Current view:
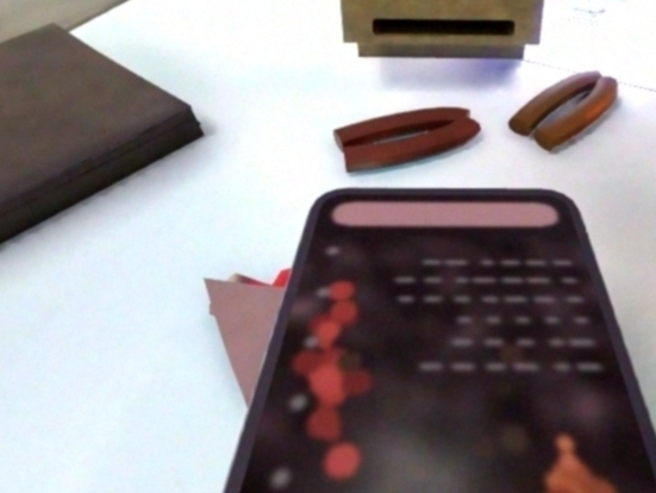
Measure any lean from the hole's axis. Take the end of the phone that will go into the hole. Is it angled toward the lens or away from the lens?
Toward the lens
